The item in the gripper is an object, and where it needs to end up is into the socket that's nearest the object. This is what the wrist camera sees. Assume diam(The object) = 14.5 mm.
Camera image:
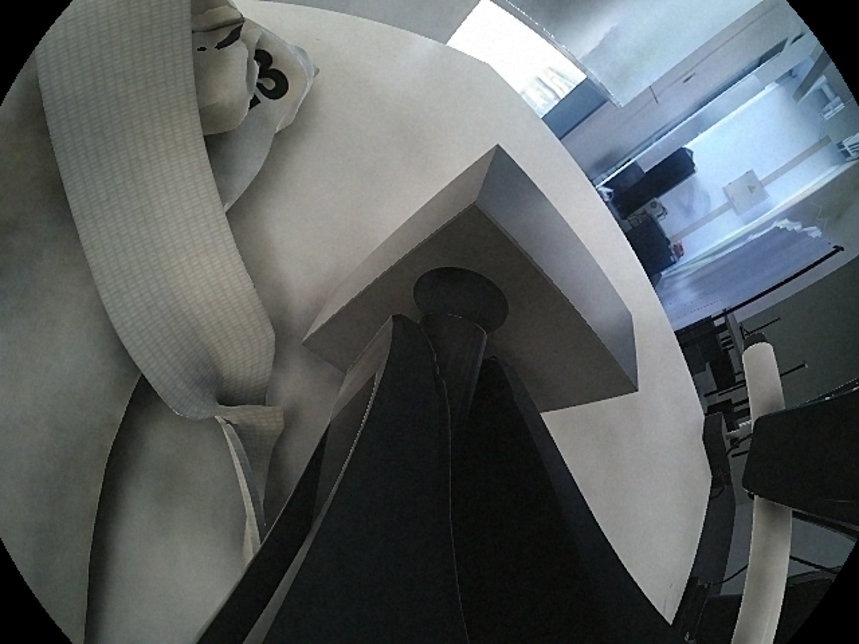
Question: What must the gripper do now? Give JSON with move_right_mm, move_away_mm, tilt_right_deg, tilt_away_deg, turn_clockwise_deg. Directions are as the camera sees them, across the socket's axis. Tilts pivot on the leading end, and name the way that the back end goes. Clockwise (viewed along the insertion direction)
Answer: {"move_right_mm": -0.3, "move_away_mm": -4.9, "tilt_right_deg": -3, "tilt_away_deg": -11, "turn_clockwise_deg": 0}
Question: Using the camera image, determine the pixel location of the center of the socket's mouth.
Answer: (459, 304)
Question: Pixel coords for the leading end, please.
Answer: (452, 330)
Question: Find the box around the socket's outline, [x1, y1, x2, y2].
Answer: [413, 267, 508, 335]
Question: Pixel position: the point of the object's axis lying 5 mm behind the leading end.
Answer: (446, 353)
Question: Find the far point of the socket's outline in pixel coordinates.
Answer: (451, 331)
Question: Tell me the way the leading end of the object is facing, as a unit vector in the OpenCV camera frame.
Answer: [0.27, -0.87, 0.42]
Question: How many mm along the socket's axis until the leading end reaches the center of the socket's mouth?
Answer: 3.1 mm
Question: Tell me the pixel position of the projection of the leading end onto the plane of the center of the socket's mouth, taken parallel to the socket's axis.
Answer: (456, 319)
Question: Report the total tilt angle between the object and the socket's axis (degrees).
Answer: 11.5°
